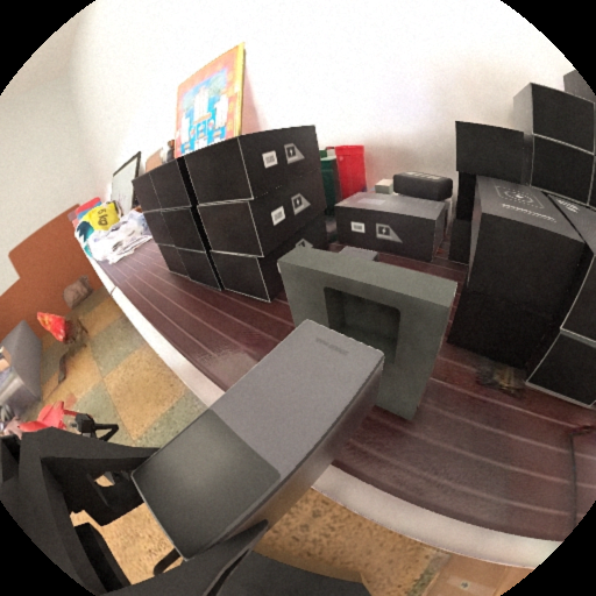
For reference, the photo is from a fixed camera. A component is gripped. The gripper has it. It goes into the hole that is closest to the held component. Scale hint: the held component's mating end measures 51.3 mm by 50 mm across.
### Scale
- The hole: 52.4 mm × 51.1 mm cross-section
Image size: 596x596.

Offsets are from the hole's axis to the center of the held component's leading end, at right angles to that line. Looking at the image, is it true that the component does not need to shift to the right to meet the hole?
Yes

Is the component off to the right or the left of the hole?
It's off to the right.

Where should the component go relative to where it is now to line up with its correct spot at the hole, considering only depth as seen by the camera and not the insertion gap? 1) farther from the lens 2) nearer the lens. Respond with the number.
2

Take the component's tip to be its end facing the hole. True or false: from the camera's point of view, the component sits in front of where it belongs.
False
